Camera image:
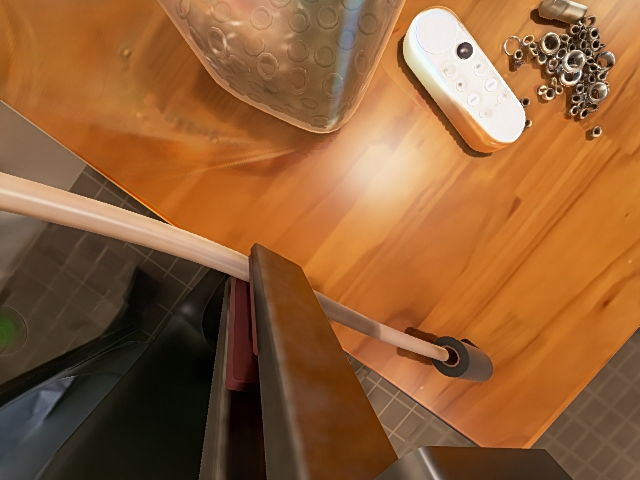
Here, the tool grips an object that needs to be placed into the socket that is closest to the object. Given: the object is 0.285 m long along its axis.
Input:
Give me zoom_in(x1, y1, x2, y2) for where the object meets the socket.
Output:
zoom_in(400, 320, 500, 420)
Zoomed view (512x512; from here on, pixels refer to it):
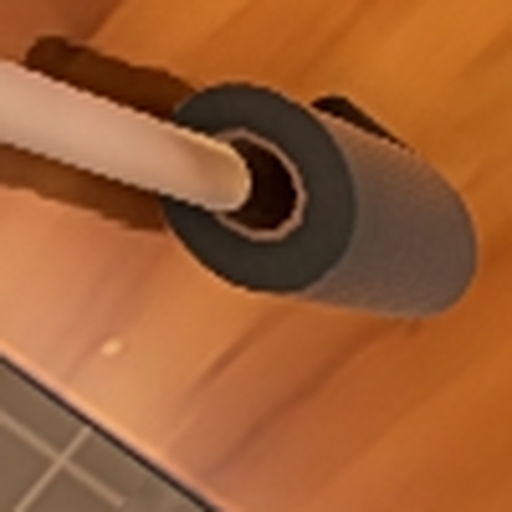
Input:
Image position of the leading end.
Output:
x=217, y=175
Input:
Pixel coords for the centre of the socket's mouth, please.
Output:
x=248, y=183
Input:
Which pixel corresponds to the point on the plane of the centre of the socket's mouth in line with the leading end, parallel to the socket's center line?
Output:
x=232, y=180
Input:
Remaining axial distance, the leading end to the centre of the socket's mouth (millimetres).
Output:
5 mm
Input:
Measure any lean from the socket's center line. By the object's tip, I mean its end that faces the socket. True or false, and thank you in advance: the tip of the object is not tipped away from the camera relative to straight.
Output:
True
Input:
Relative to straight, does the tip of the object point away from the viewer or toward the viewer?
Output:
toward
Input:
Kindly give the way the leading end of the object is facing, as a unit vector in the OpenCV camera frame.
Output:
[0.76, 0.41, 0.51]
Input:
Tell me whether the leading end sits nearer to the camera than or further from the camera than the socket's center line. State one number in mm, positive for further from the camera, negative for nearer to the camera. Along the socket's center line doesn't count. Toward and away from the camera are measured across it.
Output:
2
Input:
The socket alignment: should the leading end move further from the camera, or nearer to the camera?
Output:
Nearer
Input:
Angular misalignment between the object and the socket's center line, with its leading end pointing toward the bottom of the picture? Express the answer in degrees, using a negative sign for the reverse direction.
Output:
0
